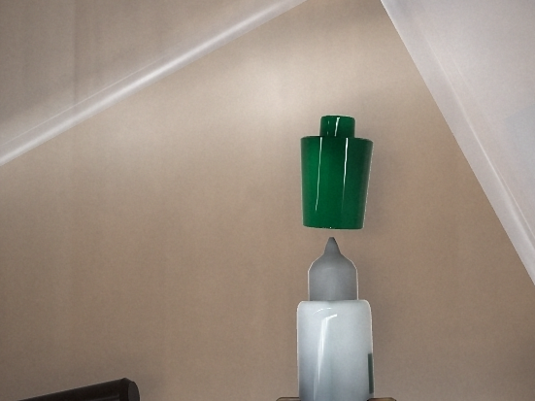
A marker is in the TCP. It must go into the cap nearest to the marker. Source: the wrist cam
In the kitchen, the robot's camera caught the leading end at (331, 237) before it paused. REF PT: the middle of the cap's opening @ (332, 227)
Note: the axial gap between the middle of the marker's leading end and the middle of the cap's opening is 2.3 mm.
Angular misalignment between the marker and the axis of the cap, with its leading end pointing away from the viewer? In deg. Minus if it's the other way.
+9

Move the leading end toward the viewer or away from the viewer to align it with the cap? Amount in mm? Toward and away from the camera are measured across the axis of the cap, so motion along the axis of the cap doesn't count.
Unclear from this view: probably between 7.0 mm toward and 14.0 mm away. I'd look again from closer, or from another side.
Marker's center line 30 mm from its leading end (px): (335, 365)
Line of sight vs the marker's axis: 85°
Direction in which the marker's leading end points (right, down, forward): [-0.02, -0.98, 0.20]
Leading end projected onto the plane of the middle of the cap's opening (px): (331, 227)
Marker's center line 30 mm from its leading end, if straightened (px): (325, 362)
